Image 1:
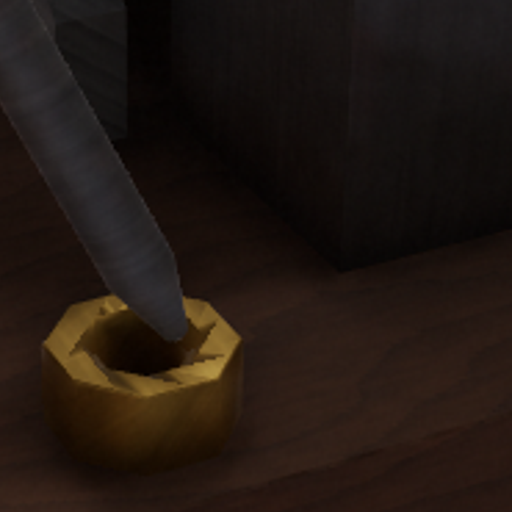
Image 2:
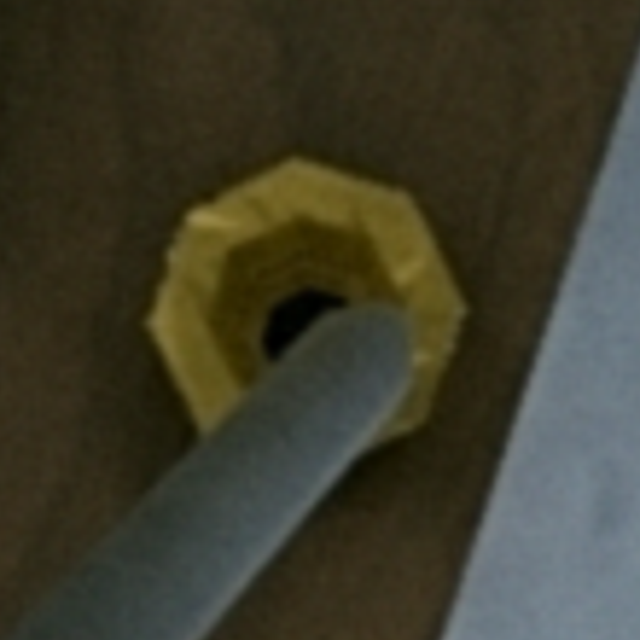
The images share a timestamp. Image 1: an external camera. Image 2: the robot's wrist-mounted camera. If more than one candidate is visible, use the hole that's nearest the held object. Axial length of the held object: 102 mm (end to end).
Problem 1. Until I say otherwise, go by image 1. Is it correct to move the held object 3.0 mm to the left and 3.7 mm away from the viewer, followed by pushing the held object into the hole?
No. Tilt the held object's top 25.6° to the right, pivoting on its lower end. Then make that move, and push it straight in.
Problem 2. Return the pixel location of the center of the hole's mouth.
(142, 340)
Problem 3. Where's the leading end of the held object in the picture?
(177, 335)
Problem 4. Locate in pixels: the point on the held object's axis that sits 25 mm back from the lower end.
(40, 96)
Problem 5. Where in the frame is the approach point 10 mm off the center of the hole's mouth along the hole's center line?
(141, 239)
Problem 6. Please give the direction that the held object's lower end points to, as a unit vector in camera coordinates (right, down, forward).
[0.48, 0.76, 0.44]
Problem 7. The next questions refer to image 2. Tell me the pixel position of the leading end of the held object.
(393, 321)
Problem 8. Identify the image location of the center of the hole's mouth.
(305, 314)
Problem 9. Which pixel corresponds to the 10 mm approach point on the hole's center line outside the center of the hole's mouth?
(303, 310)
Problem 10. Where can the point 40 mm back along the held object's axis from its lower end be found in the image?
(143, 598)
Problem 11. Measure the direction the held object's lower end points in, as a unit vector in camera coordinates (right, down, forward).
[0.37, -0.28, 0.89]
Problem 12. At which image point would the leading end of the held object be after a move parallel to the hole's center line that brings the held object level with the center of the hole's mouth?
(392, 323)
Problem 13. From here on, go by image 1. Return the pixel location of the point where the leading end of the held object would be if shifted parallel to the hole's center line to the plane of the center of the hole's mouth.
(177, 364)
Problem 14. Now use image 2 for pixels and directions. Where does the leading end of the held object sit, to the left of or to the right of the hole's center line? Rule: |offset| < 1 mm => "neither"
right
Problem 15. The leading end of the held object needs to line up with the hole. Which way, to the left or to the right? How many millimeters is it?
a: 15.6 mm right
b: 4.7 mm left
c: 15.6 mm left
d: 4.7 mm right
b
